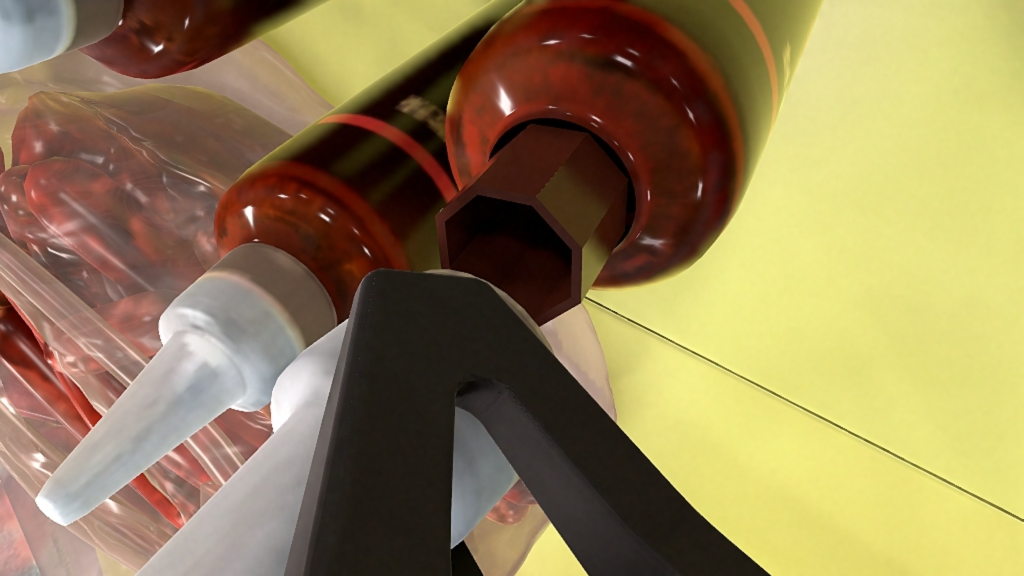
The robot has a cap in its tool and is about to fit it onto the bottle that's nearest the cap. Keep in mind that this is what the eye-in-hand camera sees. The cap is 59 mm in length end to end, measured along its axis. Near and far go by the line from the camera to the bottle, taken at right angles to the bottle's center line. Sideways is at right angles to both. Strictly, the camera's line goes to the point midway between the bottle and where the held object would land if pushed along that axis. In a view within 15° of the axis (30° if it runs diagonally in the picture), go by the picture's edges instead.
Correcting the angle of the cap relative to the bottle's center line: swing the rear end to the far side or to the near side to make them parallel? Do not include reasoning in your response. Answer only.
Far side
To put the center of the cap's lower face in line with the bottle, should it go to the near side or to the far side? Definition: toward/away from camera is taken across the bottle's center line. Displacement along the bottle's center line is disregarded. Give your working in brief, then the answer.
Leading end at x=469, y=368, bottle at x=507, y=258
Gap along the axis ≈ 12.9 mm
Pushed straight on, it lands at x=511, y=308
Its miss has a component of 37.4 px to the far side
Scale that way ≈ 5.24 px/mm
Offset = 37.4 / 5.24 = 7.1 mm
Answer: Near side
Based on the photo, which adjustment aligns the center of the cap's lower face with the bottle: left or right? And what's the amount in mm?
Left, 4.5 mm
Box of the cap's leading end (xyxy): [382, 267, 566, 460]
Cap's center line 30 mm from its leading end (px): x=300, y=518
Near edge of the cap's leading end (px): x=522, y=303
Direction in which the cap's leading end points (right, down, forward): [0.51, -0.41, 0.76]
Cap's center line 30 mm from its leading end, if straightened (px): x=331, y=561
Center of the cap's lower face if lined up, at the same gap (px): x=461, y=316
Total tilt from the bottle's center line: 11°
